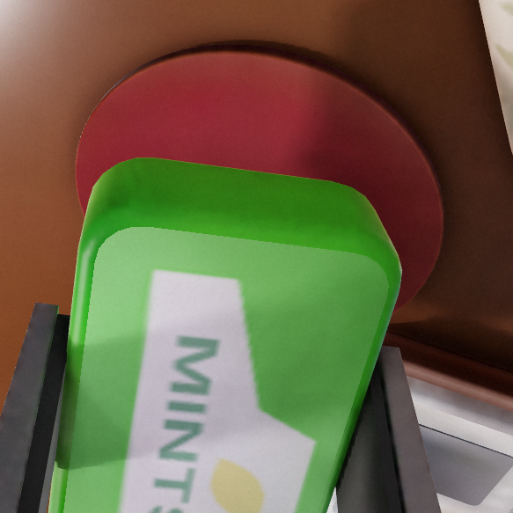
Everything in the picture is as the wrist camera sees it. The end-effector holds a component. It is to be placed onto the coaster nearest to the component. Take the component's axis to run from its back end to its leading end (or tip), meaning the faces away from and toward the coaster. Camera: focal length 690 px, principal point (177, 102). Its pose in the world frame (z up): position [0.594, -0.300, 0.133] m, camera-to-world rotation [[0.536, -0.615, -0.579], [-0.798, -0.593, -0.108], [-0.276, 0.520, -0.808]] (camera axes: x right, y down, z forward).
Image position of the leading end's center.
(204, 349)
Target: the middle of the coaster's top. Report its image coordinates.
(246, 216)
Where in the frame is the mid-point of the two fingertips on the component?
(208, 361)
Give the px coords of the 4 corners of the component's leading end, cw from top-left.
(99, 146), (382, 184), (286, 508), (59, 484)
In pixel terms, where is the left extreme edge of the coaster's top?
(73, 160)
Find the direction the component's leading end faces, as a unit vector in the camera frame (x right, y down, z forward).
[0.00, -0.38, 0.93]
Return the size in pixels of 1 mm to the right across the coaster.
4.1
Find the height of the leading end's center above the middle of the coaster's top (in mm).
41
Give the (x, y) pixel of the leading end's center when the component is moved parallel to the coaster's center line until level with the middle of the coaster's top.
(244, 216)
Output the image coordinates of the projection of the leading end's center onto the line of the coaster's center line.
(205, 349)
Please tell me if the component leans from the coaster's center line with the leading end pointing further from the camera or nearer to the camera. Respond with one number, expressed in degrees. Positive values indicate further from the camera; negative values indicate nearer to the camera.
14
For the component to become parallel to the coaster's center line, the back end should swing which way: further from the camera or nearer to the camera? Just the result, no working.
Further
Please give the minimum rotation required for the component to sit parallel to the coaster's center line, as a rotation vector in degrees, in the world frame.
[-7, -18, 0]
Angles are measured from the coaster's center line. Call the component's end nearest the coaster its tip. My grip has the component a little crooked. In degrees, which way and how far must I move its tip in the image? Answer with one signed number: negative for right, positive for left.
-14°
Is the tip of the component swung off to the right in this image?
No.
